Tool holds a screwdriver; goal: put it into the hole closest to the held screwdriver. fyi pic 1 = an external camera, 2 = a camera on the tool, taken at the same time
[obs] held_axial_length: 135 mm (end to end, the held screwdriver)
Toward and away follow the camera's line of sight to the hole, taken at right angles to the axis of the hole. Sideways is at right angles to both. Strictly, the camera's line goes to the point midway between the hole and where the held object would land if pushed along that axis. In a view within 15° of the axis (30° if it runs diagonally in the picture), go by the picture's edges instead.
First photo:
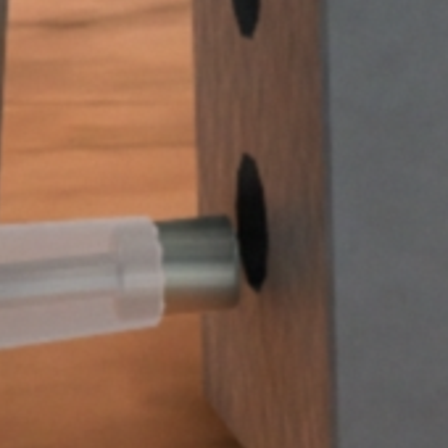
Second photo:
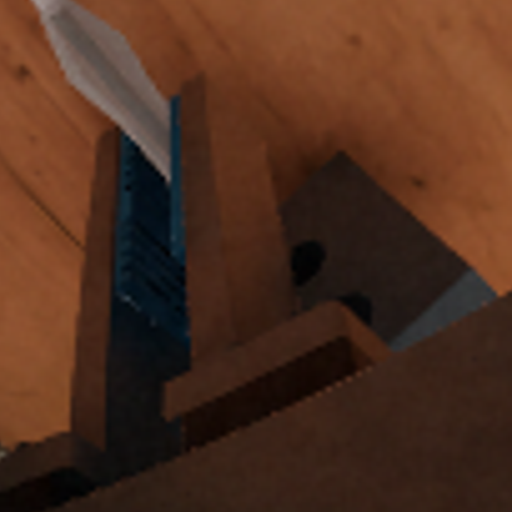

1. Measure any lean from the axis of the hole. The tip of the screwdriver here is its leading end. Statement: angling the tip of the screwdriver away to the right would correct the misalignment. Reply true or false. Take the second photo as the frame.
true

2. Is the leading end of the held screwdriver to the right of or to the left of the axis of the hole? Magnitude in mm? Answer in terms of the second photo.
3.4 mm left

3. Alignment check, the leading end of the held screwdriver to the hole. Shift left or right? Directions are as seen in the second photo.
right

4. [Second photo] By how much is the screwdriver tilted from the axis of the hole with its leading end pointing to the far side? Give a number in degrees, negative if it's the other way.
-0.9

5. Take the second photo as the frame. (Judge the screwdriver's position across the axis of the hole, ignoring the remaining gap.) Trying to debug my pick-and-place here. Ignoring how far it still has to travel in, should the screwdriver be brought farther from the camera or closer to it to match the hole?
Closer

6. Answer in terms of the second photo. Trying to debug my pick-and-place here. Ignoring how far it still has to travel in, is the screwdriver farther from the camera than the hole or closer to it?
Farther
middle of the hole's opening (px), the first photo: [251, 222]
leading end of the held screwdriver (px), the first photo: [232, 261]
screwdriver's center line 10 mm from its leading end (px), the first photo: [125, 273]
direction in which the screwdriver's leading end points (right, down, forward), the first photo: [0.96, -0.05, 0.27]
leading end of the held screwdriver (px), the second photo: [277, 261]
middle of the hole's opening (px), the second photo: [301, 263]
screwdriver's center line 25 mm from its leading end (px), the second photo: [210, 189]
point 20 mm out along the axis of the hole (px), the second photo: [246, 209]
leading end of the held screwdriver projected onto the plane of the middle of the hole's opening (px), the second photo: [284, 268]
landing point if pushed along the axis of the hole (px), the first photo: [261, 259]
